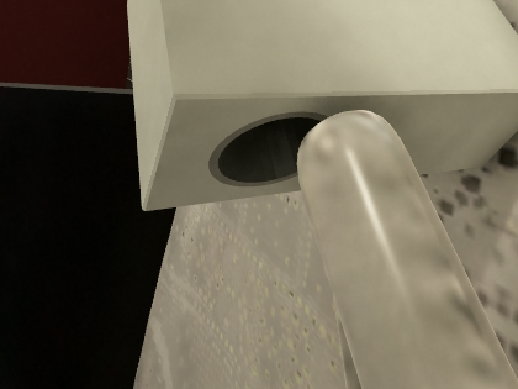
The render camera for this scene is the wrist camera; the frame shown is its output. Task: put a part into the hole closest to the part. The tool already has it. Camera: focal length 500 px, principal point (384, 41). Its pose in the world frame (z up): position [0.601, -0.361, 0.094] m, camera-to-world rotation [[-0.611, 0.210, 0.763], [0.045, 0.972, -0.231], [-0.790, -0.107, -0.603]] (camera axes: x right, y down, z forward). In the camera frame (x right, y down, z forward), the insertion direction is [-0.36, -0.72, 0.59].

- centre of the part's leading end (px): (339, 130)
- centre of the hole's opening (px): (277, 151)
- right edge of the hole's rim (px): (331, 132)
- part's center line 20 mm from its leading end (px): (390, 260)
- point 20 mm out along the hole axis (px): (310, 276)
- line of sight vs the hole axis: 60.6°
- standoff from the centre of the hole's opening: 3 mm
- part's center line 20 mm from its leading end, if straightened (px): (386, 260)
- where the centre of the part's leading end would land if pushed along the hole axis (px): (332, 112)

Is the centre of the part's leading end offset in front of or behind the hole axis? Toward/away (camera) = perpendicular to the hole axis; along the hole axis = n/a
in front

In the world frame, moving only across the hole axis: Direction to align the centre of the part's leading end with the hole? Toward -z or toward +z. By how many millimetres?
5 mm +z

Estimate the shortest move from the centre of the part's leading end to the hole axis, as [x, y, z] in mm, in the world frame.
[9.0, 5.5, 4.9]

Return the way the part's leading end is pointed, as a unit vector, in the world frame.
[0.52, -0.86, 0.03]

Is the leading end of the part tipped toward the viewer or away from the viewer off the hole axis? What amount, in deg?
1.1° toward

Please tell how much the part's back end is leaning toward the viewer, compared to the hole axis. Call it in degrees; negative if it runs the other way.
-1.1

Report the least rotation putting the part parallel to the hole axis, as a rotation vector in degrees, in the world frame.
[1, 1, 0]

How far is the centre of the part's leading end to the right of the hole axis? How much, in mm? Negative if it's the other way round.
+10

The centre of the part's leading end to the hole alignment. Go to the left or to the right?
left
